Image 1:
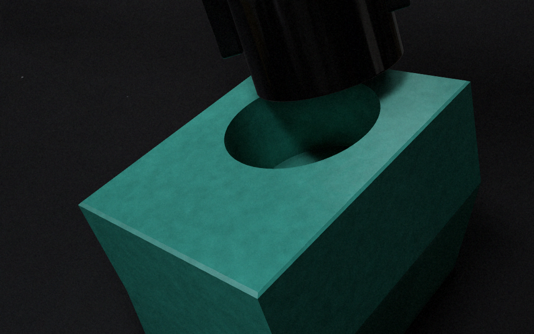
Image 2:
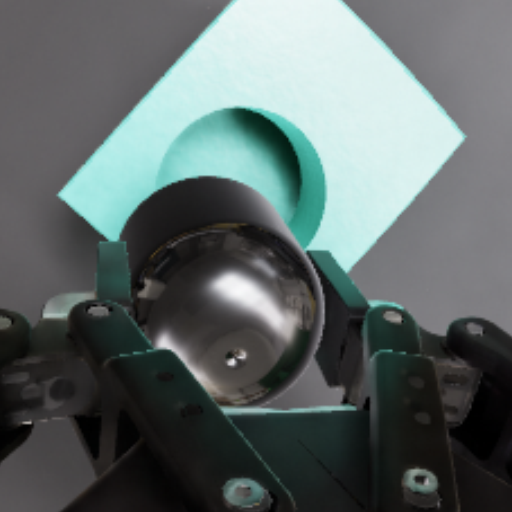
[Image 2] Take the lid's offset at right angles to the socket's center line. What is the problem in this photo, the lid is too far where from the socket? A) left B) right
A
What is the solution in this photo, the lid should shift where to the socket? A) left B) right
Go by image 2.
B
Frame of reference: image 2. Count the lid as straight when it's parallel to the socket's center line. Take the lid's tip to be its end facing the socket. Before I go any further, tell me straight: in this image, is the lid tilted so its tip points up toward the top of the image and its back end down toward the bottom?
Yes
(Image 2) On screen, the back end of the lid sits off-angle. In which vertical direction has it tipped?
Down
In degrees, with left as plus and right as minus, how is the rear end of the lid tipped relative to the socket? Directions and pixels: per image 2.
-3°
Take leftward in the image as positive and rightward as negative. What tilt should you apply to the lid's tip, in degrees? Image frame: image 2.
-3°
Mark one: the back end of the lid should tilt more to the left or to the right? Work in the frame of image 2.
left
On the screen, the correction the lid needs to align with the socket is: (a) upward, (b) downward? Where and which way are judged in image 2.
(a) upward
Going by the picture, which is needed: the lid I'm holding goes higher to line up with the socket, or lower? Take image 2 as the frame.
higher
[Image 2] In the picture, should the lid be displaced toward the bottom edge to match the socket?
No
